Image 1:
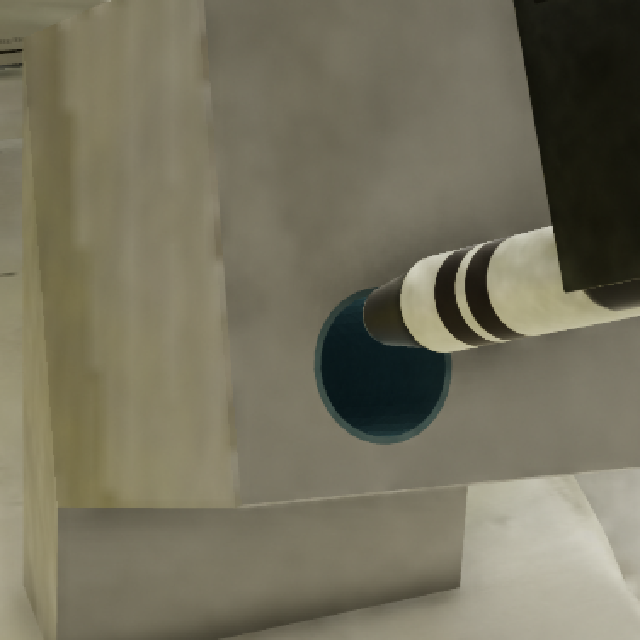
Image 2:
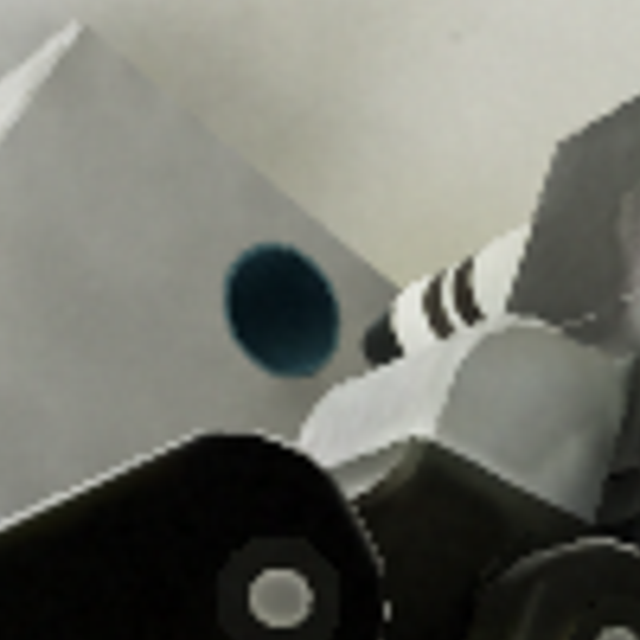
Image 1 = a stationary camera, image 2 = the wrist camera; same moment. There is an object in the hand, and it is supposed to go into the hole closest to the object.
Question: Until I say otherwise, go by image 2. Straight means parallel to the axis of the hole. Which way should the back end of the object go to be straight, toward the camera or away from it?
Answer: Away from the camera, by 5°.

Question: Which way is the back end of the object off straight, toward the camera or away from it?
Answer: Toward the camera, by 5°.

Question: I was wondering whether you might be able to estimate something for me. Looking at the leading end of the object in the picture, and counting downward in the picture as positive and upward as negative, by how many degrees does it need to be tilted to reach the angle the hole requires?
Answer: -2°

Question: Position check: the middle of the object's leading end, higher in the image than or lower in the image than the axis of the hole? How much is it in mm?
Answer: Lower, 7 mm

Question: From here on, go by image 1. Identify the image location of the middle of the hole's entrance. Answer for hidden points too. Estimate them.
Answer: (384, 365)

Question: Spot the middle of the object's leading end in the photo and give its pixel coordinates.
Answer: (382, 317)

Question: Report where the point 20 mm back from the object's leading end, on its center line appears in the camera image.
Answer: (524, 285)

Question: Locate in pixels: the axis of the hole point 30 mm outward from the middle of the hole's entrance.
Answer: (574, 347)

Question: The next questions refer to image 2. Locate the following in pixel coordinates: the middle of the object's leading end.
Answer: (378, 349)

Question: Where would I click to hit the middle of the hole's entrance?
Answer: (283, 310)

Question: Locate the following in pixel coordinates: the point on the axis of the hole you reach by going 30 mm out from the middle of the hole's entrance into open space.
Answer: (483, 214)

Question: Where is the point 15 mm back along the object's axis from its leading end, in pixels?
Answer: (472, 305)

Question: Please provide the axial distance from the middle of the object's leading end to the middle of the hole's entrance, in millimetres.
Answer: 11 mm

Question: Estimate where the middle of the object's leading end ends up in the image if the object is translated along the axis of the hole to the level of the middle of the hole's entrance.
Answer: (312, 376)

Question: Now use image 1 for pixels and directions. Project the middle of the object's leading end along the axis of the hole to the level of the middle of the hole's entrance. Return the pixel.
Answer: (321, 325)
